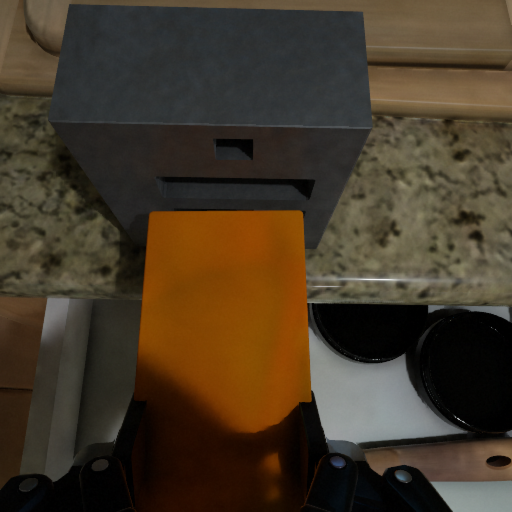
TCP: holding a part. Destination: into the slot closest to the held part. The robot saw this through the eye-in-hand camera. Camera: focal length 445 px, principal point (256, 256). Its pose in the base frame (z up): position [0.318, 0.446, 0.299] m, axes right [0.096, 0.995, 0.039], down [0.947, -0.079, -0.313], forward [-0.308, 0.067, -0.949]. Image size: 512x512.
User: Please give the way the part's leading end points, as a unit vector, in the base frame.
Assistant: [-1.00, 0.09, 0.03]

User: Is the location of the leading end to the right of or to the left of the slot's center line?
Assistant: Left

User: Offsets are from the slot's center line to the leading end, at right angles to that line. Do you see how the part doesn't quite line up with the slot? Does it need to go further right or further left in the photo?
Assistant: It needs to go further right.

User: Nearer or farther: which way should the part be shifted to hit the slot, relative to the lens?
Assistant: Nearer

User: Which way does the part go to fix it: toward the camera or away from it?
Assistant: Toward the camera, 6.5 mm.

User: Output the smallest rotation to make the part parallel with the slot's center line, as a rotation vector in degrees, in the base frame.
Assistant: [0, -2, -1]

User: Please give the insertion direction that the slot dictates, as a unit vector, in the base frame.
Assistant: [-0.99, 0.11, 0.00]

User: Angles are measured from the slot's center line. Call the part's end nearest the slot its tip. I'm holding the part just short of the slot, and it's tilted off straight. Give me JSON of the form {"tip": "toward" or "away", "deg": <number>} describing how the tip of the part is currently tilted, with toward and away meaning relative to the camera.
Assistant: {"tip": "toward", "deg": 2}

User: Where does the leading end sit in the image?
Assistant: (227, 217)

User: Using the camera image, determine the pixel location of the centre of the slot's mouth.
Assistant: (235, 189)

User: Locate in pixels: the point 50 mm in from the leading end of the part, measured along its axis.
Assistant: (226, 330)

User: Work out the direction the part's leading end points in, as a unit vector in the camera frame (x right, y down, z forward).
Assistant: [-0.01, -0.96, 0.29]

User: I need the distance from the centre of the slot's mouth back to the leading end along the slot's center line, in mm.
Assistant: 10.8 mm

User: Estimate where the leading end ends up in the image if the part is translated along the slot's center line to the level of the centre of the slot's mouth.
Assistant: (228, 195)

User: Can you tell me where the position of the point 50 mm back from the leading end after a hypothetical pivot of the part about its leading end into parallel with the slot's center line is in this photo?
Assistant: (223, 329)

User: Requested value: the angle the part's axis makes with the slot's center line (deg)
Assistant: 2°
